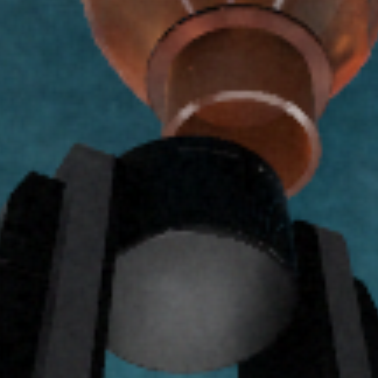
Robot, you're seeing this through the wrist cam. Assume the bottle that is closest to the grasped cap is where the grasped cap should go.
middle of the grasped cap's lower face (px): [187, 210]
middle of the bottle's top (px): [240, 153]
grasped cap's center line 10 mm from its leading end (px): [189, 264]
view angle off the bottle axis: 43°
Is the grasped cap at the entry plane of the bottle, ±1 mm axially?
no
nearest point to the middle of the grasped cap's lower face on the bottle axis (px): [241, 193]
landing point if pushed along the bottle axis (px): [189, 169]
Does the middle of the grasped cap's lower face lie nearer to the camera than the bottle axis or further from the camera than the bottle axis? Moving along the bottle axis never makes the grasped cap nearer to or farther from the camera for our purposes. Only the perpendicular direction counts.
further
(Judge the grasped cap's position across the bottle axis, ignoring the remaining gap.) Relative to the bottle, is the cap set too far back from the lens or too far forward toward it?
Too far back from the lens, 3.5 mm.
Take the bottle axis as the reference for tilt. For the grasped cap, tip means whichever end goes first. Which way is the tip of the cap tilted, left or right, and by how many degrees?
Left, 4 degrees
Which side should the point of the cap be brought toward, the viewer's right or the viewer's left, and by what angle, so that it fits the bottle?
The viewer's right, 4°
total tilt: 4°
